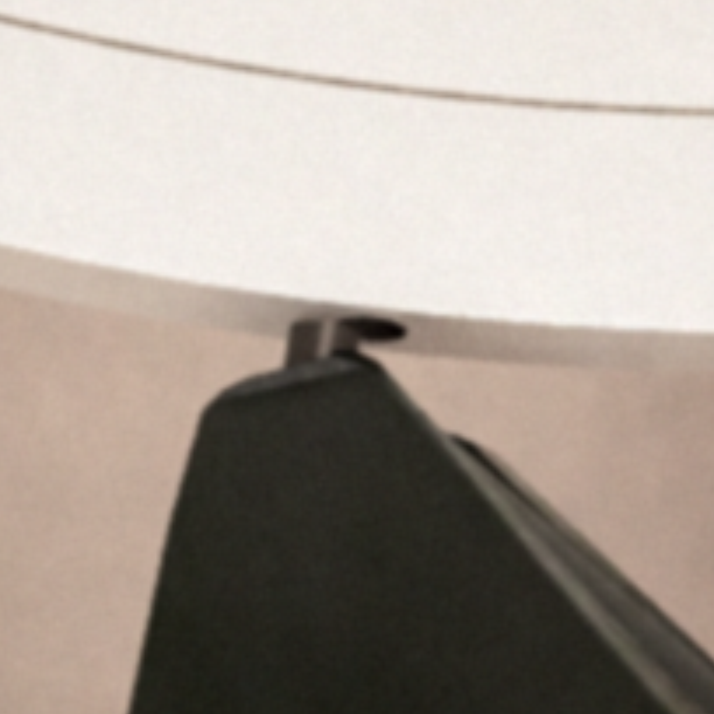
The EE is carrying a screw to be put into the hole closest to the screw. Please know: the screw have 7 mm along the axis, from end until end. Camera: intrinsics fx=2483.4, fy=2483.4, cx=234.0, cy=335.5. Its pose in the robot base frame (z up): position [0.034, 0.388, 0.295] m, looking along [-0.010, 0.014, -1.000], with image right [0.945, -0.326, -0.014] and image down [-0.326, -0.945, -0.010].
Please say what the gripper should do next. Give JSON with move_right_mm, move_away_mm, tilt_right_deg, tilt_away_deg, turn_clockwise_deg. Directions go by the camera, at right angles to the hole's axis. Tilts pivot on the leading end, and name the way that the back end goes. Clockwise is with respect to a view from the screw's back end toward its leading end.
{"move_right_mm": 2.7, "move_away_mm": 2.2, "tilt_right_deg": 2, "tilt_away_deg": 0, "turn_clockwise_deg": 0}
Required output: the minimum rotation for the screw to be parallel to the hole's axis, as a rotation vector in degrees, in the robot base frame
[0, 1, 2]
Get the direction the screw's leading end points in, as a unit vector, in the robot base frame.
[0.43, 0.85, -0.31]
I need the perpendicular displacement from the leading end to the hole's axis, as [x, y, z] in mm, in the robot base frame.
[2.2, -1.8, -2.0]
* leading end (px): (324, 332)
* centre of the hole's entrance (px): (370, 329)
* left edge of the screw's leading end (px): (288, 328)
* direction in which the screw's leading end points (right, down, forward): [0.13, -0.94, 0.32]
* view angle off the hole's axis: 70 degrees
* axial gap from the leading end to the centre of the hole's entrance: 1.2 mm
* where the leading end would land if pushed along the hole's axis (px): (326, 312)
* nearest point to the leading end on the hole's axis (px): (368, 348)
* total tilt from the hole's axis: 2 degrees
